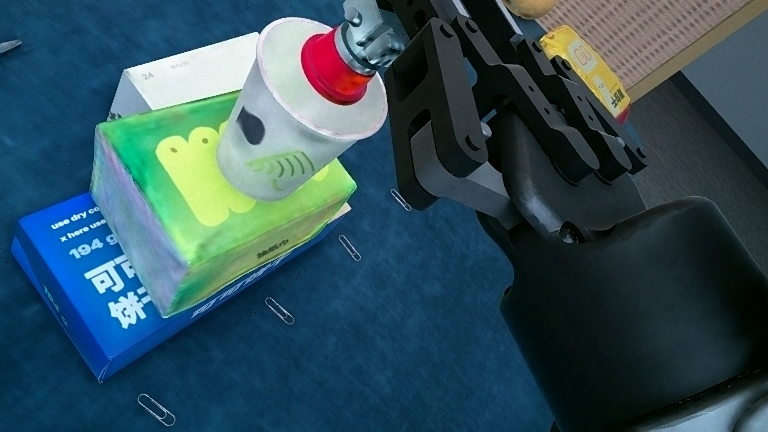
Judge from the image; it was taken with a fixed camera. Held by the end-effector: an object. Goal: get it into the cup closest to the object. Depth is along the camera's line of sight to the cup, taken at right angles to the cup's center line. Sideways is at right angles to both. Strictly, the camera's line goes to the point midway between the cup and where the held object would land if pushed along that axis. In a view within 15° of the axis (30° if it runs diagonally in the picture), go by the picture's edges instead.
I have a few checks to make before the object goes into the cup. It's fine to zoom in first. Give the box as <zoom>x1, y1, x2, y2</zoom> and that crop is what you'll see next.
<zoom>190, 0, 410, 220</zoom>
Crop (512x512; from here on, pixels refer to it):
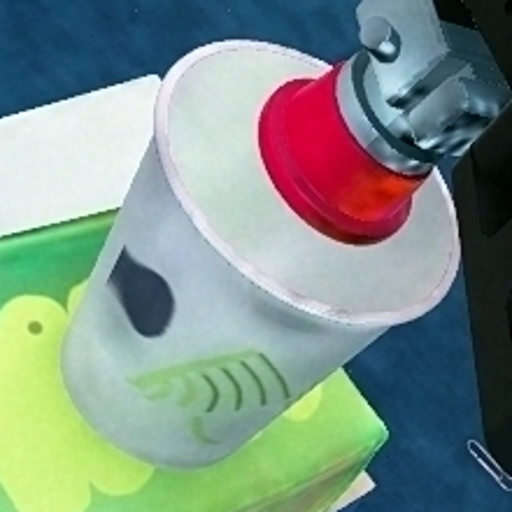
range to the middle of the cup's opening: 29.4 cm
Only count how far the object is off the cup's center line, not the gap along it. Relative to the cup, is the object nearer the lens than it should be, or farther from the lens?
Nearer
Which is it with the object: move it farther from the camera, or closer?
Move it farther from the camera, 5.4 mm.
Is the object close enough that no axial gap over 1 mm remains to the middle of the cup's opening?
no
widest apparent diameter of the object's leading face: 182 px
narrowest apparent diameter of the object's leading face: 109 px
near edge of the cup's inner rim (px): (251, 266)
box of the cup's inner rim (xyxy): [167, 50, 452, 312]
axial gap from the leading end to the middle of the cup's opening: 7.4 mm
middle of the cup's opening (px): (318, 177)
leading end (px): (327, 170)
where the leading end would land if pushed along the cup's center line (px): (311, 192)
